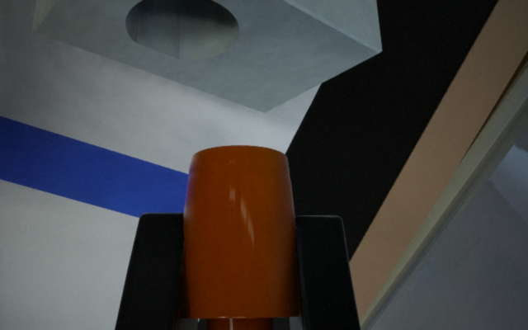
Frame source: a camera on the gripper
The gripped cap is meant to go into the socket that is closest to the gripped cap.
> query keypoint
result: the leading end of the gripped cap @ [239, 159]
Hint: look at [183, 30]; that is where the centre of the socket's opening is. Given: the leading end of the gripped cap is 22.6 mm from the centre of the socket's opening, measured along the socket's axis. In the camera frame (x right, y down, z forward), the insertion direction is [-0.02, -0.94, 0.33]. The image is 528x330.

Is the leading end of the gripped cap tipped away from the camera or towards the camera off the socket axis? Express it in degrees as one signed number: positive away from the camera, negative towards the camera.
-4.1

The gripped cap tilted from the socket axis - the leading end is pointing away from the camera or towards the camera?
Towards
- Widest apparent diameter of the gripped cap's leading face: 99 px
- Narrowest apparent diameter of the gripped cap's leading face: 27 px
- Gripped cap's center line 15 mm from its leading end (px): [239, 258]
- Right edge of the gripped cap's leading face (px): [288, 160]
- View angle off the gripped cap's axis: 73.9°
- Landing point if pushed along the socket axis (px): [238, 33]
